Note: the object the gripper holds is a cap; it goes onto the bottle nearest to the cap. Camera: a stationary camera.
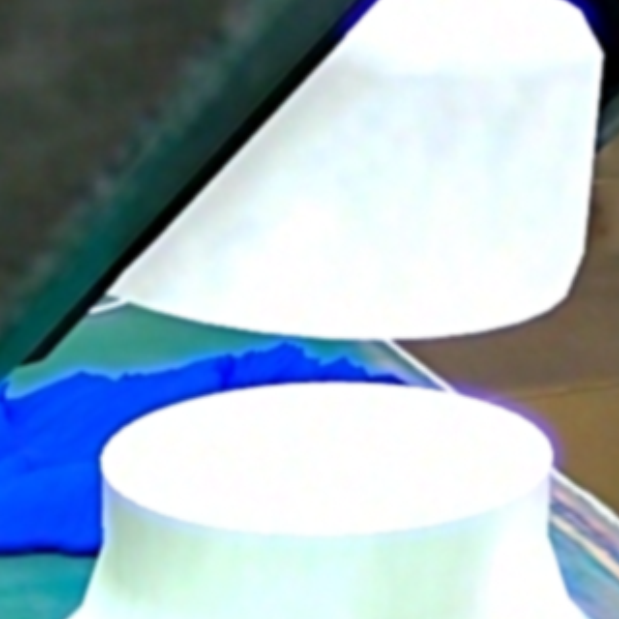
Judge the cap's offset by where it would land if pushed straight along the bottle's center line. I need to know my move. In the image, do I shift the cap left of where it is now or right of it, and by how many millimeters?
Right of it, 1 mm

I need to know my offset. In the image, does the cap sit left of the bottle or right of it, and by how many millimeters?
Left of it, 1 mm

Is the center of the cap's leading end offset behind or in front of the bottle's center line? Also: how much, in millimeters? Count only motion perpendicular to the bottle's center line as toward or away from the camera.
1 mm behind

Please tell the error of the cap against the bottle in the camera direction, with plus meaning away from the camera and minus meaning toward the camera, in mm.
+1 mm

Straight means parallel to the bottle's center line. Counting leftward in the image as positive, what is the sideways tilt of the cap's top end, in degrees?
-6°

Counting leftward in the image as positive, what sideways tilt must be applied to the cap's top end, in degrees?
6°

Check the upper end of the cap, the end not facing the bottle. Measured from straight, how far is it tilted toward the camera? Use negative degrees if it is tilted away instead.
4°

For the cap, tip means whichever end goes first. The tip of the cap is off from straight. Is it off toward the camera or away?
away
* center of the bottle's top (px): (327, 449)
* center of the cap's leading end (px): (307, 246)
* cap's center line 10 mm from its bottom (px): (320, 98)
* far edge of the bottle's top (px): (325, 383)
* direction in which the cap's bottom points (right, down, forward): [-0.10, 0.94, 0.32]
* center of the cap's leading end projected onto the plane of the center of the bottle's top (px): (310, 444)
